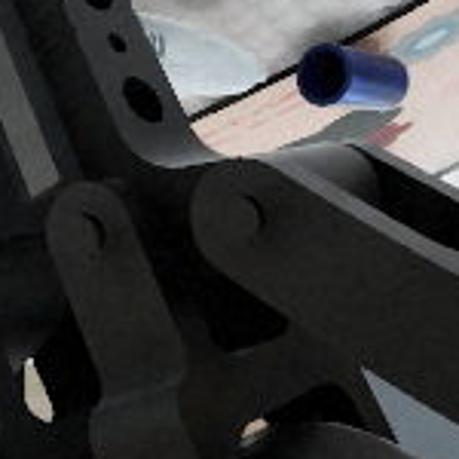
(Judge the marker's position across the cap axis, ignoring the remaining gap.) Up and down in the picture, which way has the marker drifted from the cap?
Down
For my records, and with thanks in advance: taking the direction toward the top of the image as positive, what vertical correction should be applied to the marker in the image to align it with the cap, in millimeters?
+2.0 mm
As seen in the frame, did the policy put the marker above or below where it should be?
Below
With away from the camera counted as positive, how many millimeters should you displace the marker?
5.6 mm
